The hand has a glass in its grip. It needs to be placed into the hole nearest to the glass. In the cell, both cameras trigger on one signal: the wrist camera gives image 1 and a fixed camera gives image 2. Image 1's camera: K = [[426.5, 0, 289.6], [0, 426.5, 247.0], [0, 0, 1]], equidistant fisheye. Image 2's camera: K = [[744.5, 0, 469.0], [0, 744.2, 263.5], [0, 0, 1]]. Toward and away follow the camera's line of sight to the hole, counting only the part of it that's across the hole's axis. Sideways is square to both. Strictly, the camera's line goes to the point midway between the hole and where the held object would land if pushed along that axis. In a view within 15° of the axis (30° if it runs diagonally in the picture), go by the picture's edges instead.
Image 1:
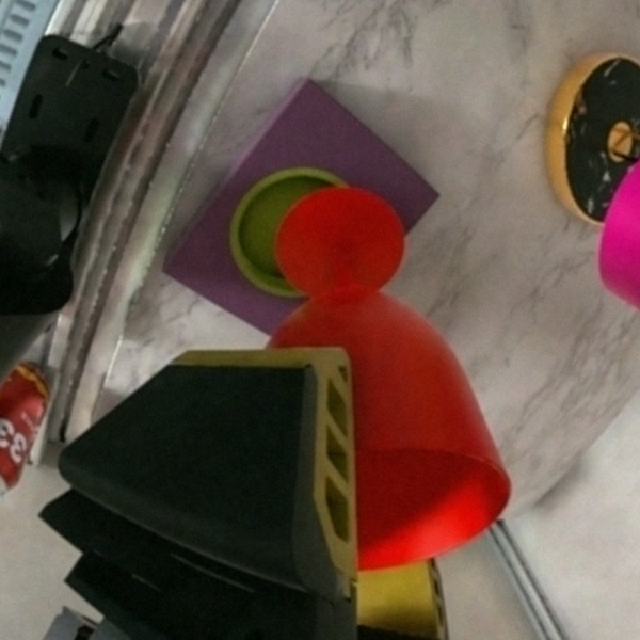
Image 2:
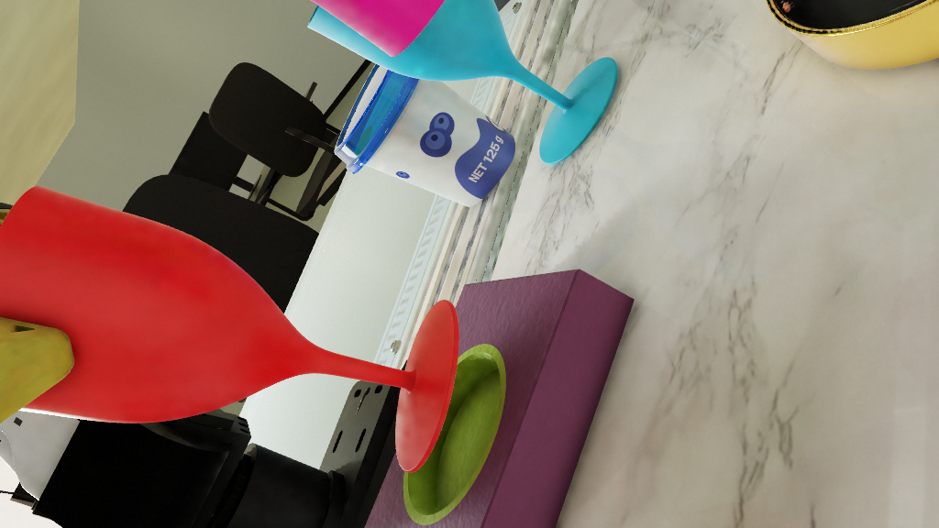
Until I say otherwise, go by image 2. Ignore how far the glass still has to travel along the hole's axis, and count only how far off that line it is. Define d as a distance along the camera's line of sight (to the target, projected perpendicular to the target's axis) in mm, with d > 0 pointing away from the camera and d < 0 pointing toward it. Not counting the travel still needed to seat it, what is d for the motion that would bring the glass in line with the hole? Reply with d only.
13.6

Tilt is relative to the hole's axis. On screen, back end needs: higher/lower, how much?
Higher, 11°

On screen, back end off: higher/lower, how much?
Lower, 11°

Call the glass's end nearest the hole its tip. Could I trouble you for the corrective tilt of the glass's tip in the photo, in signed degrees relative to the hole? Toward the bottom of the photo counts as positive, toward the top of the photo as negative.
+11°

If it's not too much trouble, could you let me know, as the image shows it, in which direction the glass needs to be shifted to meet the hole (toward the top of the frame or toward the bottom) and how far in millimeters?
Toward the bottom of the frame, 14.3 mm

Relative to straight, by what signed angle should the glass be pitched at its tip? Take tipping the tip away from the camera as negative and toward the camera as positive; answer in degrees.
-5°

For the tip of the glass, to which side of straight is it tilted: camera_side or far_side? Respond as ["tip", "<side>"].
["tip", "camera_side"]

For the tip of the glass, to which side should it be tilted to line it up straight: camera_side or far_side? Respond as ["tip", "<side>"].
["tip", "far_side"]
